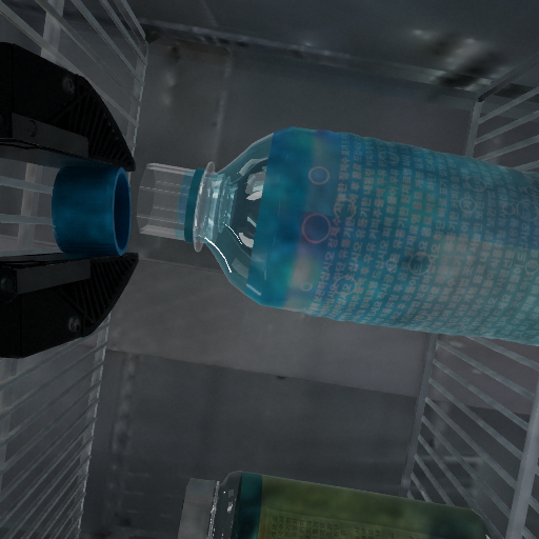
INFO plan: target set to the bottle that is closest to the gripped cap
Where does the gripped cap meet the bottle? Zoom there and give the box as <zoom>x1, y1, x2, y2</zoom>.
<zoom>40, 120, 200, 280</zoom>
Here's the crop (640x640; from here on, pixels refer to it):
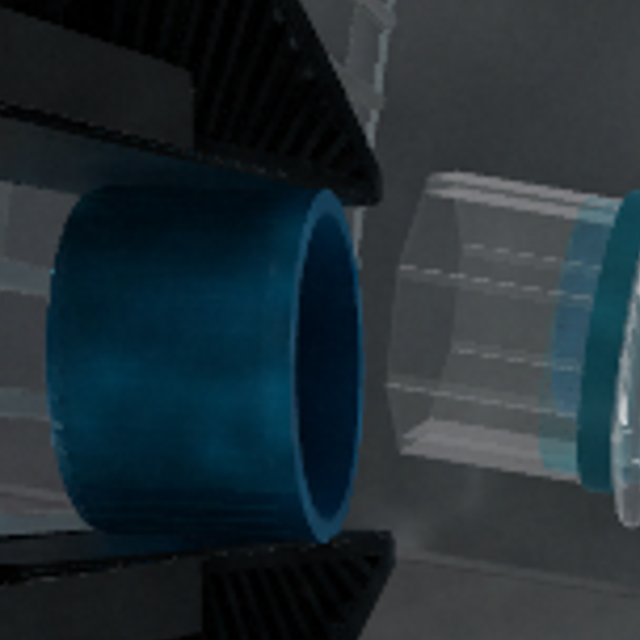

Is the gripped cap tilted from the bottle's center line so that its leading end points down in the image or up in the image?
Up

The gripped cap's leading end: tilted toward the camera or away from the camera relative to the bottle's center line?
Away
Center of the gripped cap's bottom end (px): (331, 368)
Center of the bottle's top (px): (427, 310)
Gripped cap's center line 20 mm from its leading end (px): (100, 362)
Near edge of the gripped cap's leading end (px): (292, 363)
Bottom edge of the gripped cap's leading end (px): (331, 545)
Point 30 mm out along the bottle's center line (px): (92, 254)
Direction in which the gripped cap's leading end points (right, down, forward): [1.00, 0.02, 0.10]
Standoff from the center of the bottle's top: 7.9 mm
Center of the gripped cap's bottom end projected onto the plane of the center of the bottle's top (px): (418, 383)
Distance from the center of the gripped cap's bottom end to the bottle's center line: 6.5 mm
